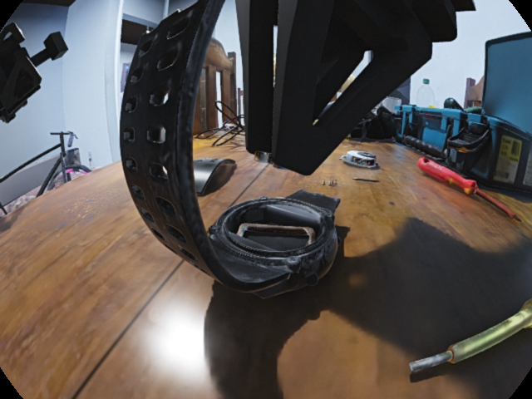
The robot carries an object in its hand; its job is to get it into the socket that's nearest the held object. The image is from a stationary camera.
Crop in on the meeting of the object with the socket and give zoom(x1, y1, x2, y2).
zoom(170, 120, 380, 330)
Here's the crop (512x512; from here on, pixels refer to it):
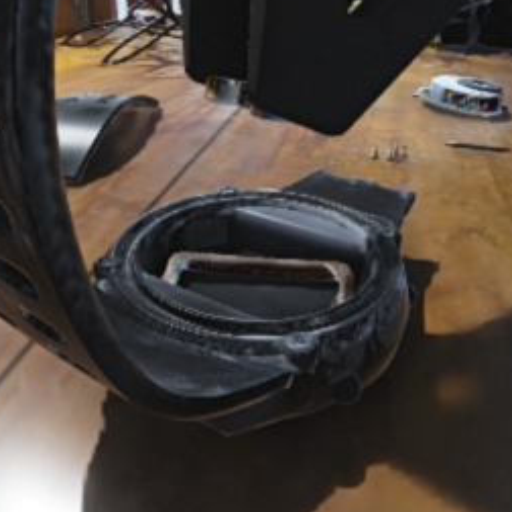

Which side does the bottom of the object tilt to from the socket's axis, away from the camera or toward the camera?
Toward

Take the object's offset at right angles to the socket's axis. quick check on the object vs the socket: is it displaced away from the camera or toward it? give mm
away from the camera, 1.4 mm

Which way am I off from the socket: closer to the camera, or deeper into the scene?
Deeper into the scene.

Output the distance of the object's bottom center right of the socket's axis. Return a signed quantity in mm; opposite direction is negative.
+1.3

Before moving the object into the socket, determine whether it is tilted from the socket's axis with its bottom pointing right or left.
Left
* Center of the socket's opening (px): (256, 248)
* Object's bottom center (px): (268, 114)
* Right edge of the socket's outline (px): (372, 250)
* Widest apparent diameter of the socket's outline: 235 px
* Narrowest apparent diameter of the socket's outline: 121 px
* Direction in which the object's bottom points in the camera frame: [-0.20, 0.95, 0.25]

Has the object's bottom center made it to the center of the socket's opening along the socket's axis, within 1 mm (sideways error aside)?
No
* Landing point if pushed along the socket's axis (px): (265, 244)
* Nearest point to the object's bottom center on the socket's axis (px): (259, 116)
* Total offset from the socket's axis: 1.9 mm
